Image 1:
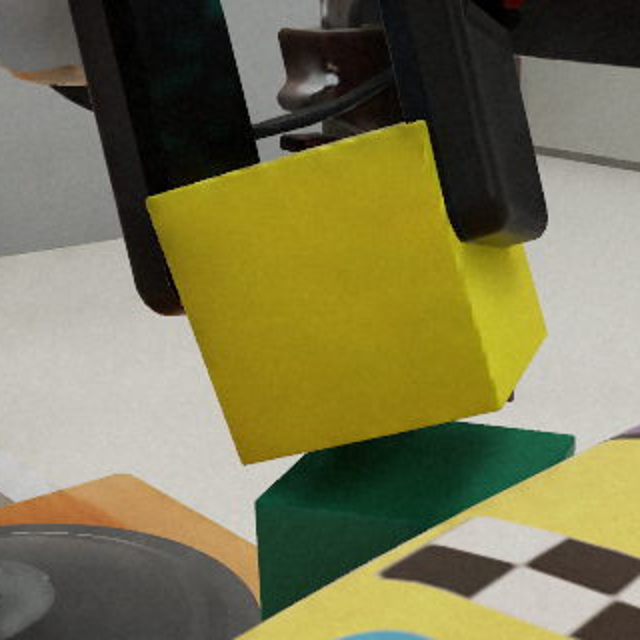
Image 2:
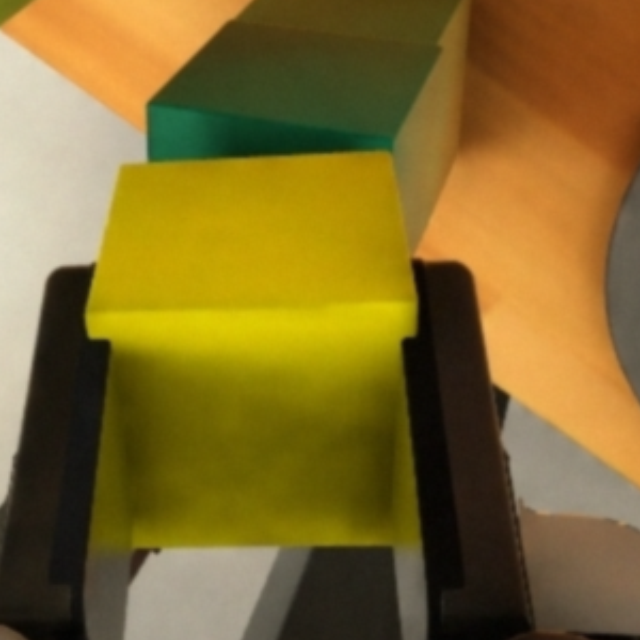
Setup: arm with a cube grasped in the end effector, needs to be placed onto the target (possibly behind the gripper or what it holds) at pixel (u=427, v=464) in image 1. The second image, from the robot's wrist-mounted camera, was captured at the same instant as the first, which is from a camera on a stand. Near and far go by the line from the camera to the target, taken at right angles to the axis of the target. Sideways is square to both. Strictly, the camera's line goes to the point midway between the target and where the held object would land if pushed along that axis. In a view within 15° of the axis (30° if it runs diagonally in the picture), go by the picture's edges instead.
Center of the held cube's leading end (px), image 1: [406, 395]
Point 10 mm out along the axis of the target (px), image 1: [426, 381]
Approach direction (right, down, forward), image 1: [-0.04, 0.93, 0.37]
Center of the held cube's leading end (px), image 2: [259, 272]
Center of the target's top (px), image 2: [260, 232]
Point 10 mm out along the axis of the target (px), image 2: [233, 274]
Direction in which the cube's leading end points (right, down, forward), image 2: [0.07, -0.56, 0.83]
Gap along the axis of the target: 8.0 mm
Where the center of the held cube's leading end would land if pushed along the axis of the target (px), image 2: [280, 238]
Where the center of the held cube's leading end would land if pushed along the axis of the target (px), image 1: [407, 460]

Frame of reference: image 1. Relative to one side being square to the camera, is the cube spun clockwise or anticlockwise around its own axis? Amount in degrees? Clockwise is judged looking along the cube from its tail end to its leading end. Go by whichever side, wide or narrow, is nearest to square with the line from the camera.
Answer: 20.1° clockwise

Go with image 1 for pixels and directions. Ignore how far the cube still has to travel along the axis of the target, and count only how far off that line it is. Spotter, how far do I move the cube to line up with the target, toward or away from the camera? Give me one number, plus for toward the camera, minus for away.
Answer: +1.1 mm

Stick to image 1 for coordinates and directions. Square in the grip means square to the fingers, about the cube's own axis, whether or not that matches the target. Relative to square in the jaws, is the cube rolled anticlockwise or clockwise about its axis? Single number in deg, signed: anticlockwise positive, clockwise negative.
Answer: 1.1

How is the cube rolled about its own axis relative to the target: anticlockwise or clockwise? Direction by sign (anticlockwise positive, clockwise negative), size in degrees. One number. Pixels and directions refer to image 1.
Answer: 4.0

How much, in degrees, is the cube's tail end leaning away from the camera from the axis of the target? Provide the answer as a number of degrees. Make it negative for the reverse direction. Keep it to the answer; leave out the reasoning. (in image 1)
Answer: 6.0

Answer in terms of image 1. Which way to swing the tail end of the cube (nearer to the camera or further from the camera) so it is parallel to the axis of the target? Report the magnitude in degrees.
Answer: 6.0° nearer

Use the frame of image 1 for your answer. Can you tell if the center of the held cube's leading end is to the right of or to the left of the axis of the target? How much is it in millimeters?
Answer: 2.3 mm left

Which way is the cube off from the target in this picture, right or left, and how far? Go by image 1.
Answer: Left, 2.3 mm
